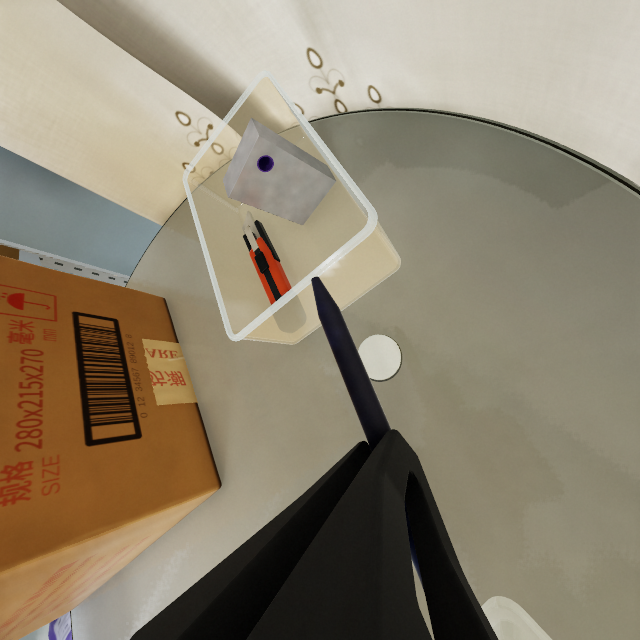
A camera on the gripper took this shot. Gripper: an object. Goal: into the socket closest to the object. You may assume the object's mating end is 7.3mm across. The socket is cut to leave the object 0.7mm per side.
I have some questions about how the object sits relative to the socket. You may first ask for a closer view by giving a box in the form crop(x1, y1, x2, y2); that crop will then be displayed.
crop(170, 100, 430, 360)
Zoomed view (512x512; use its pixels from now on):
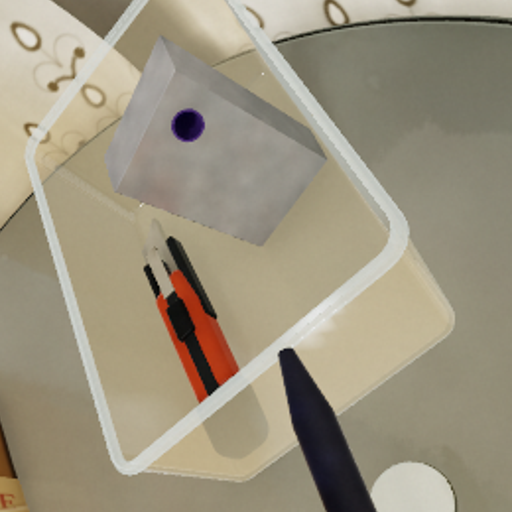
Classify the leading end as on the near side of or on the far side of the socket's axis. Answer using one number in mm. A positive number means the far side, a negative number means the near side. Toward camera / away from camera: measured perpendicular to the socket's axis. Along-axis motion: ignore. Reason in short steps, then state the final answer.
Leading end at (284, 348), socket at (188, 125)
Gap along the axis ≈ 90.3 mm
Pushed straight in, it lands at (185, 119)
Its miss has a component of 7.3 px to the near side
Scale that way ≈ 3.19 px/mm
Offset = 7.3 / 3.19 = 2.3 mm
So: -2.3
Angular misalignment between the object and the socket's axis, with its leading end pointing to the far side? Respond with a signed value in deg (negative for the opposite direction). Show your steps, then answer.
If it were straight, the object would be seen about 57° from end-on
It's seen about 62° from end-on
Its tail end leans 62 - 57 = 5° to the far side, so its leading end points to the near side
So: -5
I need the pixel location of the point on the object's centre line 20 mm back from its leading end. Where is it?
(314, 422)
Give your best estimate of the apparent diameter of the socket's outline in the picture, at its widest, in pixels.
29
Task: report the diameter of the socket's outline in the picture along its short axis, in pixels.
28
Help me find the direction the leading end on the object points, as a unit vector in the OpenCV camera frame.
[-0.35, -0.88, 0.34]
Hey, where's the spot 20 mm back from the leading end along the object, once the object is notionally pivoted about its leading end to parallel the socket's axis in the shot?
(314, 419)
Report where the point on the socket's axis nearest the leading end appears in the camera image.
(285, 353)
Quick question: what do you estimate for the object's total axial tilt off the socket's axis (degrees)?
5
